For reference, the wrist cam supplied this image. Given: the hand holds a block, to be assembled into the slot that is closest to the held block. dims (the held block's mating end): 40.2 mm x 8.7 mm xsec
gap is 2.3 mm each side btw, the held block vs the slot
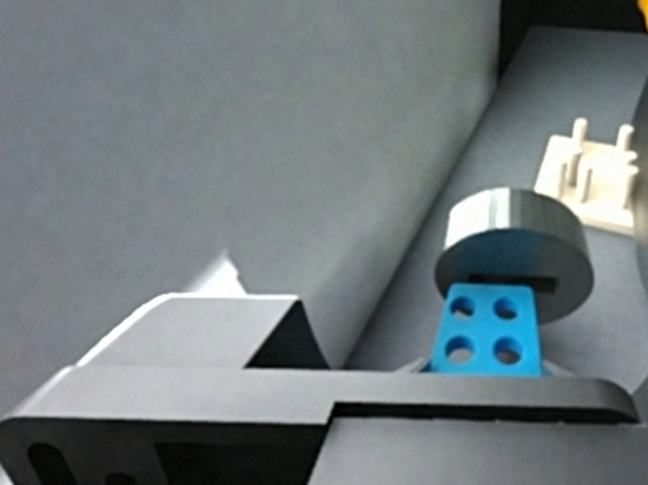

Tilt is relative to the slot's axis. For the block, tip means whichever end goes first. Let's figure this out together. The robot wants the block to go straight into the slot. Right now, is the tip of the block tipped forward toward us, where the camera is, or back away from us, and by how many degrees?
Back away from us, 8 degrees.
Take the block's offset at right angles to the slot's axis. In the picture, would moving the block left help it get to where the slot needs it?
No
